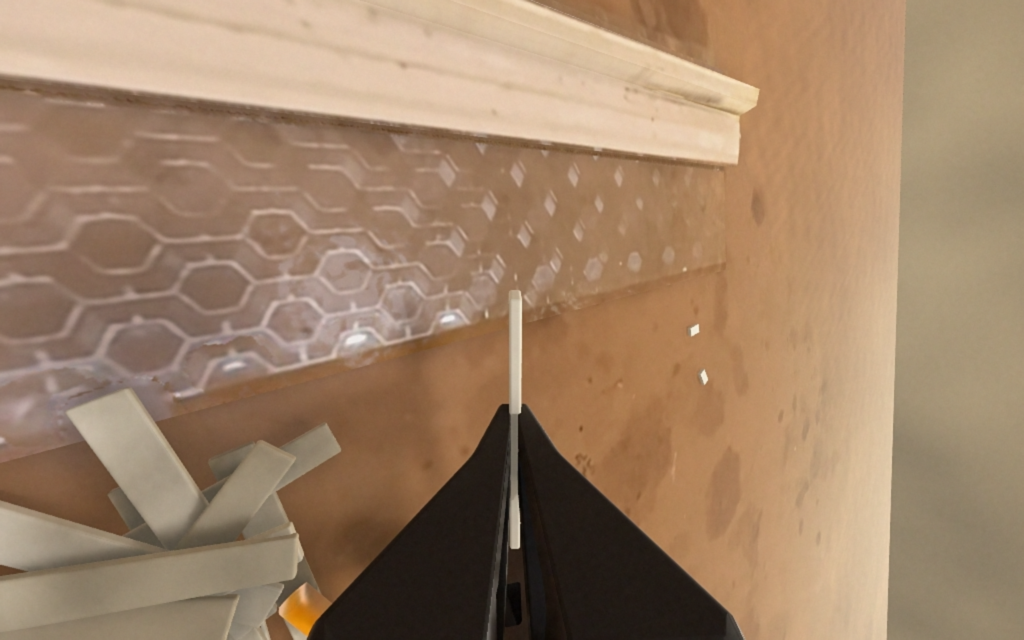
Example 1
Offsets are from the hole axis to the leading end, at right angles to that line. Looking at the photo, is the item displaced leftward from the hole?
No
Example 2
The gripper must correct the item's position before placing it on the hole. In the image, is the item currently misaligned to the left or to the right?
To the right
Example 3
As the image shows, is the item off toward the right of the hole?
Yes
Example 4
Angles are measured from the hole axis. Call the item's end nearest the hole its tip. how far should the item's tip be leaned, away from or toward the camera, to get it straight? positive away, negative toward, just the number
-9°
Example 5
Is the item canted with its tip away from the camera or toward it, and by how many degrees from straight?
Tip away from the camera, 9°
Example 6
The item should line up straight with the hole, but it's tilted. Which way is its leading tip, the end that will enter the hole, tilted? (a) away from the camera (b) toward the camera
a
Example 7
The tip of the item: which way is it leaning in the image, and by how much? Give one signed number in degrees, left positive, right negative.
13°
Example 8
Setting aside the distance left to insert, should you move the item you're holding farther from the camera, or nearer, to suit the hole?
Nearer
